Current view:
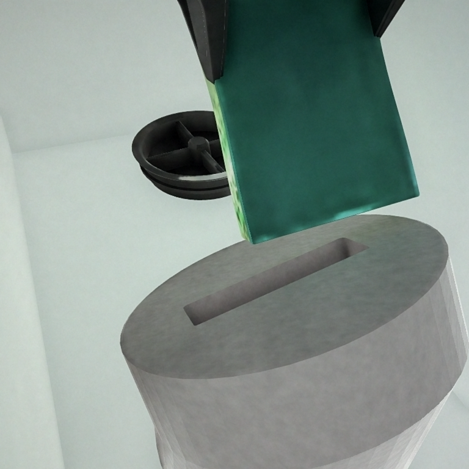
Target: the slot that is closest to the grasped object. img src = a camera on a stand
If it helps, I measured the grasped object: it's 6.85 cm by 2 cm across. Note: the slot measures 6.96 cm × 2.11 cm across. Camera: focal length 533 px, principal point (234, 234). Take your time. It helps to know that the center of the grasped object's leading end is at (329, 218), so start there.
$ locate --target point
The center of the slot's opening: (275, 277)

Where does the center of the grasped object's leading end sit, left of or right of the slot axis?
right

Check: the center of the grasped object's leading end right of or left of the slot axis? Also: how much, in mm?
right, 26.2 mm

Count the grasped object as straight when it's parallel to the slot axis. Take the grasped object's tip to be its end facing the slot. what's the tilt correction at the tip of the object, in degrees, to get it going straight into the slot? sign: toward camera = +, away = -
-8°

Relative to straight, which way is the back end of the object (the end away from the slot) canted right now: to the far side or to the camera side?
Far side

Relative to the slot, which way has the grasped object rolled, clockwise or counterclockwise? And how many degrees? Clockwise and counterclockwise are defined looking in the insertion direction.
clockwise, 4°

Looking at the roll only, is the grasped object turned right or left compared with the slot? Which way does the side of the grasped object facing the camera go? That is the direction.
left

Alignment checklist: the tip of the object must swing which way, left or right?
right

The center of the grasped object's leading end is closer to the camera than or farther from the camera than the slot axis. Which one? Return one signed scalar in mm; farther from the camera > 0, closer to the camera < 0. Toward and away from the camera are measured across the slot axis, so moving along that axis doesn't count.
18.9

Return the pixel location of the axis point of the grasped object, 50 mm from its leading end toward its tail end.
(299, 92)

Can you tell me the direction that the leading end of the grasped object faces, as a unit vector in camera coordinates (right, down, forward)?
[0.26, 0.96, 0.13]

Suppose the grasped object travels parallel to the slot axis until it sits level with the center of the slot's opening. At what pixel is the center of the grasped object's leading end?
(336, 241)
